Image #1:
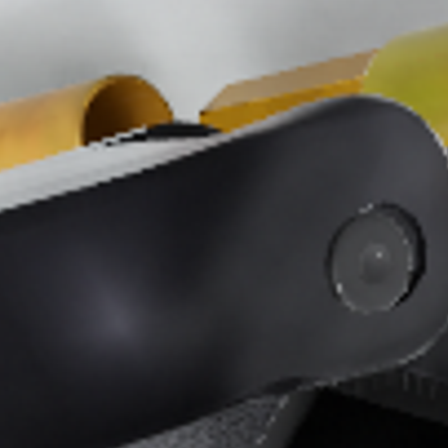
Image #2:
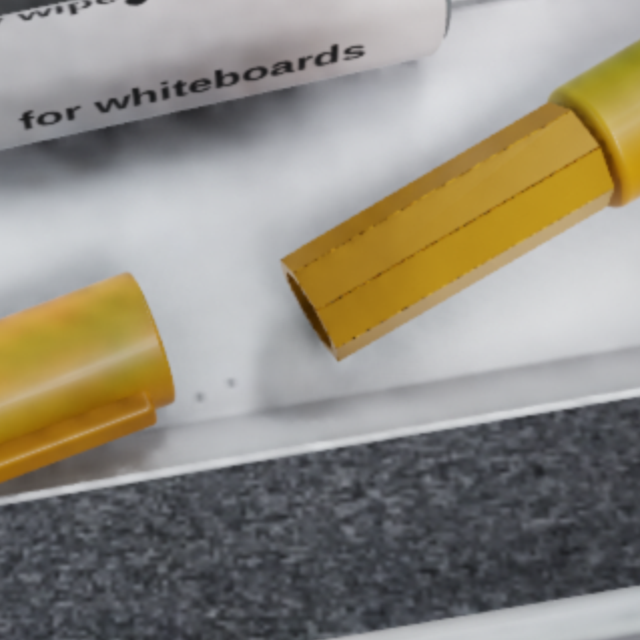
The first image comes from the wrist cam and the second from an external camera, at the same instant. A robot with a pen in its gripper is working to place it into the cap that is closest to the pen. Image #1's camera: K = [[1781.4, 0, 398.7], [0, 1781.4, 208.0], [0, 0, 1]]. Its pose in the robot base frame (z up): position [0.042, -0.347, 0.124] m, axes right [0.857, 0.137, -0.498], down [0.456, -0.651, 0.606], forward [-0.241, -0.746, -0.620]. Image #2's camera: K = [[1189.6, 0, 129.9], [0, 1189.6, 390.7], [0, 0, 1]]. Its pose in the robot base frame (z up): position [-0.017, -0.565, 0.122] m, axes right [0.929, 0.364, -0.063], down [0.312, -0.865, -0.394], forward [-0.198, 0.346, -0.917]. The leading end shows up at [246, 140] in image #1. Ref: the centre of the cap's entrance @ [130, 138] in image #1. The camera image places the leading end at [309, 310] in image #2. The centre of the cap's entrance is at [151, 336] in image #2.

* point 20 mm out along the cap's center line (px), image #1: [238, 118]
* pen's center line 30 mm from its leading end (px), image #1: [388, 114]
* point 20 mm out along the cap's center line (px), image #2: [311, 280]
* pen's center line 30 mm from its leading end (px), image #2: [535, 179]
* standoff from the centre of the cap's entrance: 0.018 m
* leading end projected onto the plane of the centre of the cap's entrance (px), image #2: [162, 363]
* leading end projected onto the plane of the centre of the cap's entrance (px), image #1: [146, 157]
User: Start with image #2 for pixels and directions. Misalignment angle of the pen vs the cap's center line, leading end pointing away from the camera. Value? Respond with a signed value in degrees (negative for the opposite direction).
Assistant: 8
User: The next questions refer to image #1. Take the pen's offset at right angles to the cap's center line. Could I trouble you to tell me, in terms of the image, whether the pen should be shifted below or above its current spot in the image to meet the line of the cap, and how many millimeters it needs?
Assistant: Above, 3 mm
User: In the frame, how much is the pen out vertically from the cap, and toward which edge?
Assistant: 3 mm, toward the bottom edge
